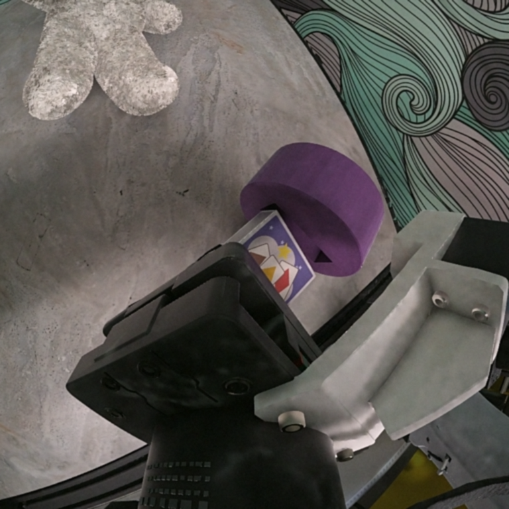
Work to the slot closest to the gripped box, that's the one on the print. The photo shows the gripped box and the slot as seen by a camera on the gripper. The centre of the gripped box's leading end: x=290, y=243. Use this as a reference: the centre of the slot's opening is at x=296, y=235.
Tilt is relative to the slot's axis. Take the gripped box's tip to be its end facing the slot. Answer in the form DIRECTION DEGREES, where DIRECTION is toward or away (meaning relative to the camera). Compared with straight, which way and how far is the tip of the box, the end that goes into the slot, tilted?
away 2
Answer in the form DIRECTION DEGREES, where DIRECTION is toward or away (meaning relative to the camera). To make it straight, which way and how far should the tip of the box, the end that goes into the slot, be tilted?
toward 2
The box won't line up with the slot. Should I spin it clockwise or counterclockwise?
Spin it 9° counterclockwise.
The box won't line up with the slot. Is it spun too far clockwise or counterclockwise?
It's spun 9° too far clockwise.
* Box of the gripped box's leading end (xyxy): [262, 209, 317, 275]
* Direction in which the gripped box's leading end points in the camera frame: [0.71, -0.65, 0.29]
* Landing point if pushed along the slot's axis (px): x=296, y=235
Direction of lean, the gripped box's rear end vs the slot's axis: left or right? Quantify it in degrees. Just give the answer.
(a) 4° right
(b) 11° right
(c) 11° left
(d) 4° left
c
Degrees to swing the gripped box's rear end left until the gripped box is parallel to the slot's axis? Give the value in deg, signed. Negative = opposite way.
-11
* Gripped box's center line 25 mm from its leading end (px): x=264, y=268
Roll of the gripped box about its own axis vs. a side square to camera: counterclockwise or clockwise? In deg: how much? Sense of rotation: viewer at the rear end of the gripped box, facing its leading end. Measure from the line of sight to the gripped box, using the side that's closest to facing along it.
Clockwise, 28°
